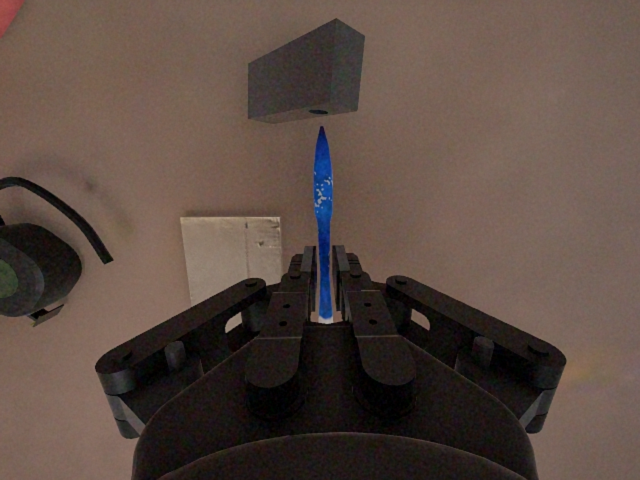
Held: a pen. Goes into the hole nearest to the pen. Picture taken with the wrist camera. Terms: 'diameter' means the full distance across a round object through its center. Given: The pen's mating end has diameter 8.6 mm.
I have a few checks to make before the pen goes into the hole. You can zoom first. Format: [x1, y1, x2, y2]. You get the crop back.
[260, 90, 380, 210]
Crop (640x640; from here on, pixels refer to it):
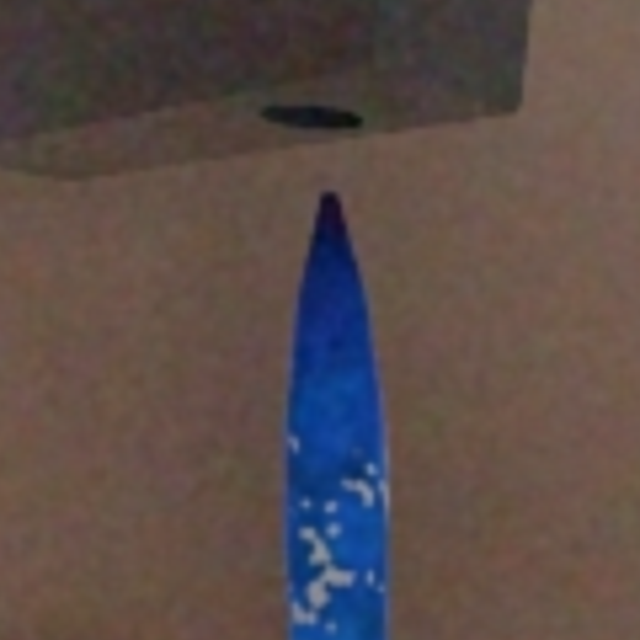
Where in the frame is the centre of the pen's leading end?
[329, 192]
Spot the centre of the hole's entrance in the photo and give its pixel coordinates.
[310, 117]
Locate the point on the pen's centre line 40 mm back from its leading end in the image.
[336, 595]
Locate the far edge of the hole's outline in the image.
[310, 129]
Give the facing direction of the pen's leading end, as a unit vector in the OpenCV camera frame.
[-0.02, -0.97, -0.25]
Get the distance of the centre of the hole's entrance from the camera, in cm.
15.2 cm
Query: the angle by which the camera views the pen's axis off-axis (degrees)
81°
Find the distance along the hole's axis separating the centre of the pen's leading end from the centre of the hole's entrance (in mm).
5.9 mm
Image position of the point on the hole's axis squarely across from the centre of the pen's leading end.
[306, 183]
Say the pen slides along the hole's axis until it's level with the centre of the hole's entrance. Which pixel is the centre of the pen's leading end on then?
[334, 127]
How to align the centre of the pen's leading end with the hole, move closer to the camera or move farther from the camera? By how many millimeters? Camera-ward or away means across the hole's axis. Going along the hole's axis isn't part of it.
Unclear from this view: probably between 5.0 mm closer and 5.0 mm farther. I'd look again from closer, or from another side.
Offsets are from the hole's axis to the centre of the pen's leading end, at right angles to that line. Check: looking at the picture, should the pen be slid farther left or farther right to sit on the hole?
Farther left
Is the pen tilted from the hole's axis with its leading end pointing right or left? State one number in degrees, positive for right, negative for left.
-5
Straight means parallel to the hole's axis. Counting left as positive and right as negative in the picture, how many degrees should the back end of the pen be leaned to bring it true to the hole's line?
5°
